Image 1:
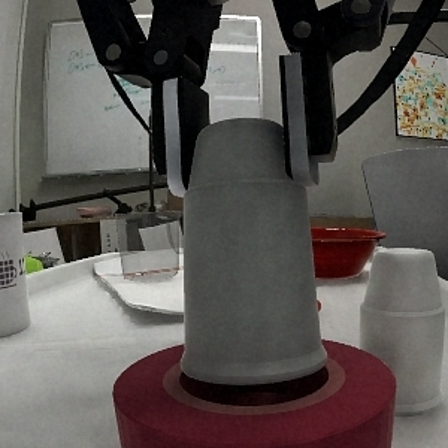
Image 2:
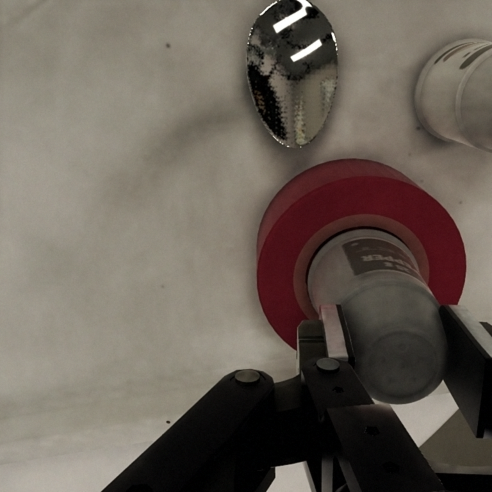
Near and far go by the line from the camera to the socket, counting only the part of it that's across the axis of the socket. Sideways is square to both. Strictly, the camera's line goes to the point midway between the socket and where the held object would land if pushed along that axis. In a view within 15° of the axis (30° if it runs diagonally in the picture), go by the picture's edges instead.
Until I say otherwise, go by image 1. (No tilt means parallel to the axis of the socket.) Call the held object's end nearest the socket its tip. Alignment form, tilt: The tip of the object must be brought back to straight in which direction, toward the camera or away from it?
The tip must be brought back 6° away from the camera.
